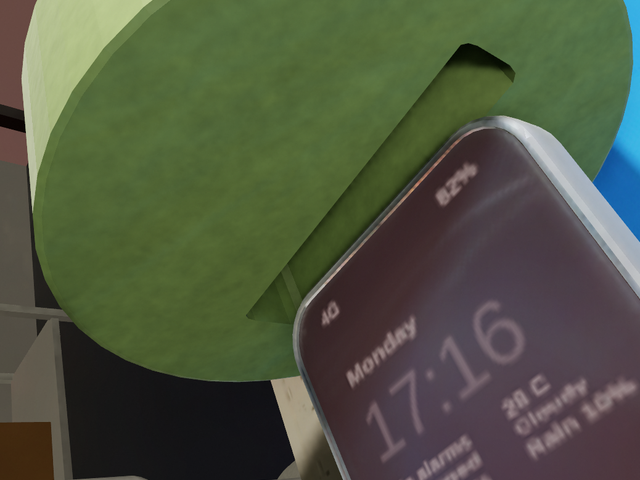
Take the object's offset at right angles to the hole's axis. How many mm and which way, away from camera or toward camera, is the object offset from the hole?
2 mm away from the camera.
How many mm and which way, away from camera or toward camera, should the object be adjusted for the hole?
2 mm toward the camera.
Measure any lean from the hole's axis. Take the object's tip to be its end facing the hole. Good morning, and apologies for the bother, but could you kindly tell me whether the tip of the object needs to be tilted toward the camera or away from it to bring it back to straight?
Away
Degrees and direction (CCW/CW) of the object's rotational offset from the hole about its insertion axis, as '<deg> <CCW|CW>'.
2 CCW
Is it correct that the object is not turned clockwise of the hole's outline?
Yes
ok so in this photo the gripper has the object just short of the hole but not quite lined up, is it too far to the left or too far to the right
too far to the right
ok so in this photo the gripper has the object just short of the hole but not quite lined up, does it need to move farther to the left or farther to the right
farther to the left
